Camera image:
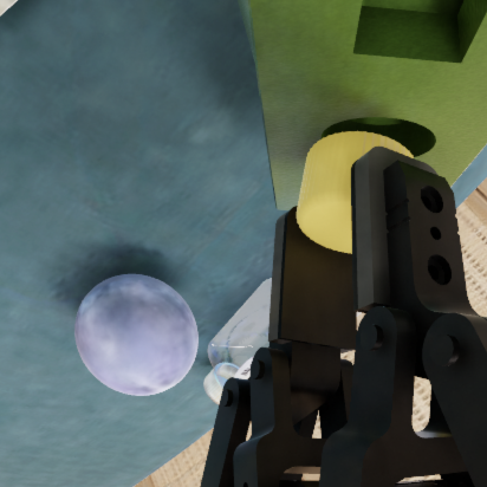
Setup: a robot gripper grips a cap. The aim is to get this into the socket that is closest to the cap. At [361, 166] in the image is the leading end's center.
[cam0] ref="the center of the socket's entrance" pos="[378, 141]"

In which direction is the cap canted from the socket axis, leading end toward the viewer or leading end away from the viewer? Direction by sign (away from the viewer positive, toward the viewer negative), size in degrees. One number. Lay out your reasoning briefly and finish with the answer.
If it were straight, the cap would be seen about 70° from end-on
It's seen about 53° from end-on
Its tail end leans 70 - 53 = 17° toward the viewer, so its leading end points away from the viewer
So: 17
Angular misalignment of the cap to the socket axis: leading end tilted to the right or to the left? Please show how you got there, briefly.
Leading end at [361, 166]
10 mm back along its center line: [358, 197]
If it were straight, that would be at [360, 201]
The difference has a component of 2.3 px to the left
At about 3.84 px/mm, that's 2.3 / 3.84 = 0.6 mm
Its tail end leans asin(0.6 / 10) = 3° that way, so its leading end points to the right
So: Right
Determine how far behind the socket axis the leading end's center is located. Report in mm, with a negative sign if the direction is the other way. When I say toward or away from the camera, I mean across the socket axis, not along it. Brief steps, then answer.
Leading end at [361, 166], socket at [378, 141]
Gap along the axis ≈ 6.2 mm
Pushed straight in, it lands at [362, 145]
Its miss has a component of 4.3 px away from the viewer
Scale that way ≈ 1.39 px/mm
Offset = 4.3 / 1.39 = 3.1 mm
So: 3.1
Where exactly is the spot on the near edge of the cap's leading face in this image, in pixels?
[363, 130]
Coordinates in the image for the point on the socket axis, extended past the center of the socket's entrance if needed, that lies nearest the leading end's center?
[377, 163]
